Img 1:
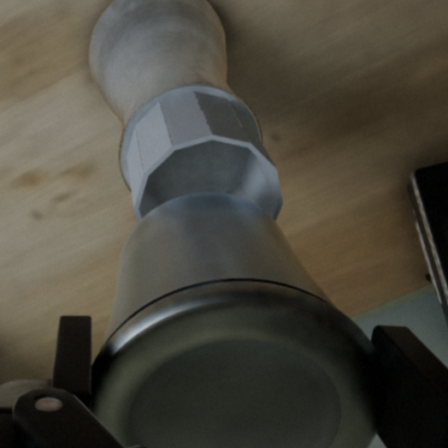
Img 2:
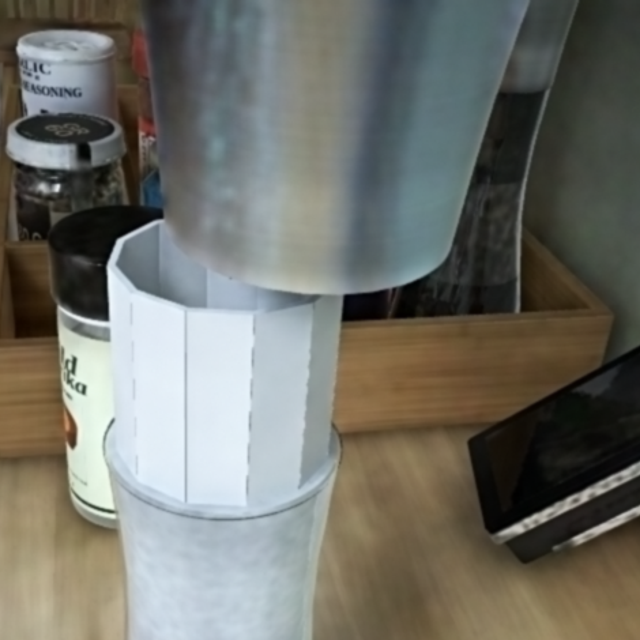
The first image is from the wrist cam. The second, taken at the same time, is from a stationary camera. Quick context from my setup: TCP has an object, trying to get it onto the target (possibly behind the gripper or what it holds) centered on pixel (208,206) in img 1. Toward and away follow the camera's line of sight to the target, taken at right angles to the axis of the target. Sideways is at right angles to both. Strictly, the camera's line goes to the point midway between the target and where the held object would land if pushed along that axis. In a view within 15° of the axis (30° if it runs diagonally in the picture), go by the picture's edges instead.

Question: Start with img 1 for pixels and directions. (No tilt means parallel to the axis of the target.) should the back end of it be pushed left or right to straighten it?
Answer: right
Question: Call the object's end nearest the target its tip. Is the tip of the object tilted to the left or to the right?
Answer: The tip is tilted to the right.
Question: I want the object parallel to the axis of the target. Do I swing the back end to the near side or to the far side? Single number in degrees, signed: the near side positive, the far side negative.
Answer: 0.8
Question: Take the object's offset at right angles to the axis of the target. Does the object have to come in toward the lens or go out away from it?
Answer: in
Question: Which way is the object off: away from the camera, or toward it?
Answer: away
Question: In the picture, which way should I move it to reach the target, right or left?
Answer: right
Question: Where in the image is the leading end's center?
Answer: (203, 267)
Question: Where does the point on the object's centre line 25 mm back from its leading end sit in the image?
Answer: (213, 318)
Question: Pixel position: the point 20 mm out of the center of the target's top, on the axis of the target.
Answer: (219, 239)
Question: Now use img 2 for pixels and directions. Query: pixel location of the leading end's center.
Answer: (308, 224)
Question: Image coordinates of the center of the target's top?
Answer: (228, 258)
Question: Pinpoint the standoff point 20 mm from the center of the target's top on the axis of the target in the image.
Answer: (231, 148)
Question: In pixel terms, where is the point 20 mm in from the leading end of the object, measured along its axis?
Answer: (319, 106)
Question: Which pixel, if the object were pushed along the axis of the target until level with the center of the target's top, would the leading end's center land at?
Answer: (304, 277)
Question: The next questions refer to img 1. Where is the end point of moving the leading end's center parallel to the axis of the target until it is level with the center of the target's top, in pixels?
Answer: (198, 250)
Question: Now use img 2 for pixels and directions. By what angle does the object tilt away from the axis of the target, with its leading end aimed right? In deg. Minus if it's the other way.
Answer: -0.9
